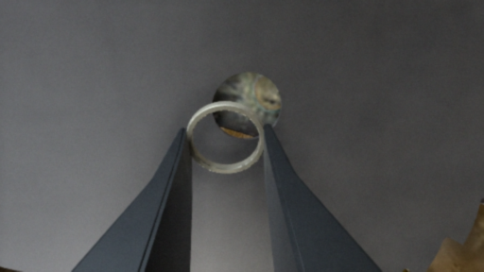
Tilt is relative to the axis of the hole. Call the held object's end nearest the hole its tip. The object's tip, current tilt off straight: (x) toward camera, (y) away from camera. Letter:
x
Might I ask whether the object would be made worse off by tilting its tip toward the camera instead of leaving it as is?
Yes
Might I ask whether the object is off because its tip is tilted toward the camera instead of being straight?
Yes
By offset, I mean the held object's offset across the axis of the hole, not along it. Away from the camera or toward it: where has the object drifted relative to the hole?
Away from it
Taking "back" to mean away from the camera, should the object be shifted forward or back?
forward
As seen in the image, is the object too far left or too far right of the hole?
Too far left
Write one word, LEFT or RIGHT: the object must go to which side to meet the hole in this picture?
RIGHT
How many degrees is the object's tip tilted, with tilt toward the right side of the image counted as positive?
6°
